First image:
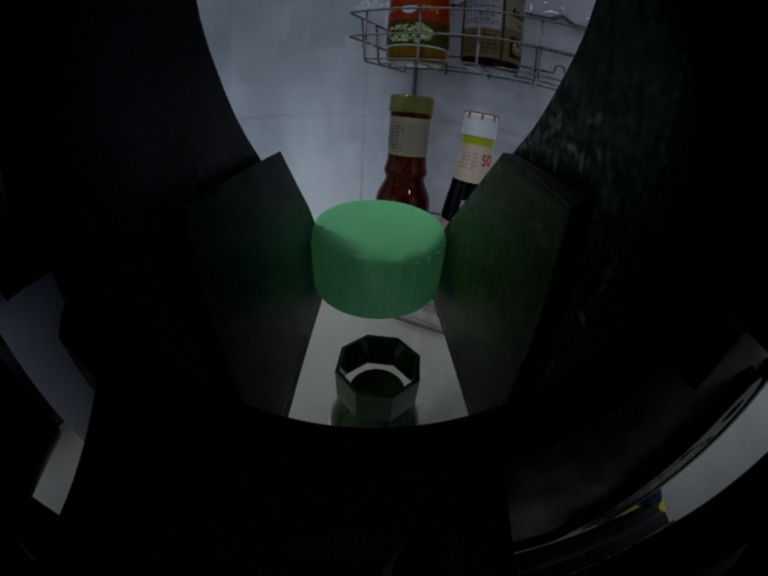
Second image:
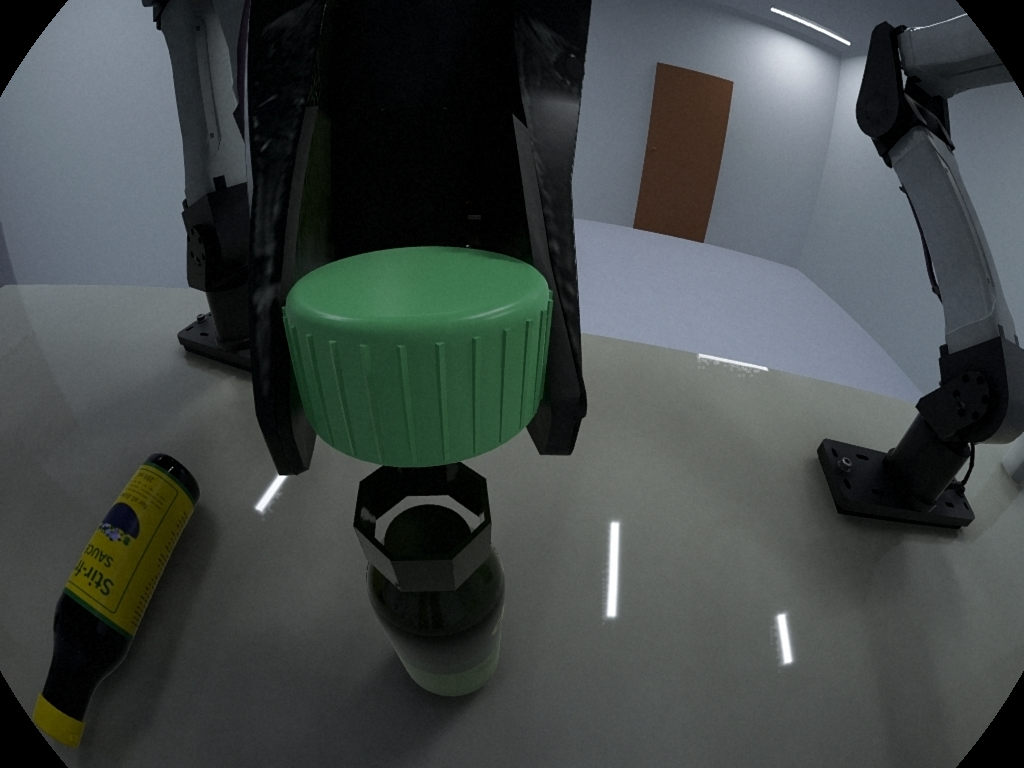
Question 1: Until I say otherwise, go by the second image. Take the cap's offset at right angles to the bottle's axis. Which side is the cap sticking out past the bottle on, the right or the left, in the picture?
right
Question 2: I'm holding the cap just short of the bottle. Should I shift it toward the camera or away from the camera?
I should shift it away from the camera.
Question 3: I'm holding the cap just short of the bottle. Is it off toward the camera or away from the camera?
It's off toward the camera.
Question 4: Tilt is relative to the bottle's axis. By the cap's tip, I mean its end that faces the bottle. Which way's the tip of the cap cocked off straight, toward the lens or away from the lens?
Toward
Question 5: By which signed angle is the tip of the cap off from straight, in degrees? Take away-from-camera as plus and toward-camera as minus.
-4.2°
